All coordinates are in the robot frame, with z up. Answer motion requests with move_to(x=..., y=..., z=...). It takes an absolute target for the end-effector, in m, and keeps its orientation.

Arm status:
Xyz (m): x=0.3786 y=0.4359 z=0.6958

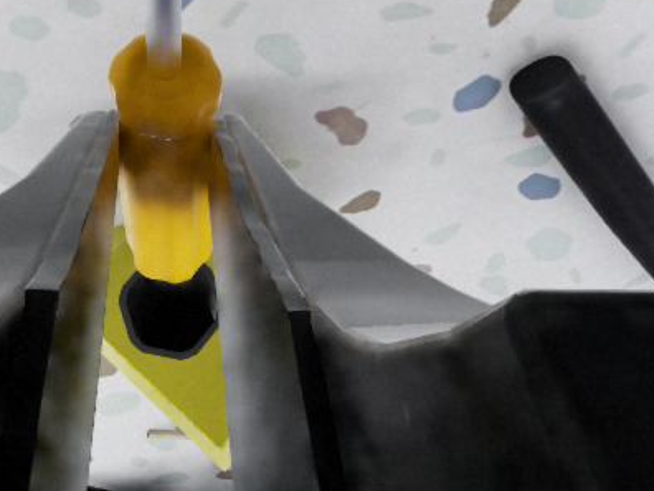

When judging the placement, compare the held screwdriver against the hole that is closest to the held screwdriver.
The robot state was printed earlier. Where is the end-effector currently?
x=0.3786 y=0.4359 z=0.6958
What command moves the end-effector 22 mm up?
move_to(x=0.3786, y=0.4359, z=0.7178)
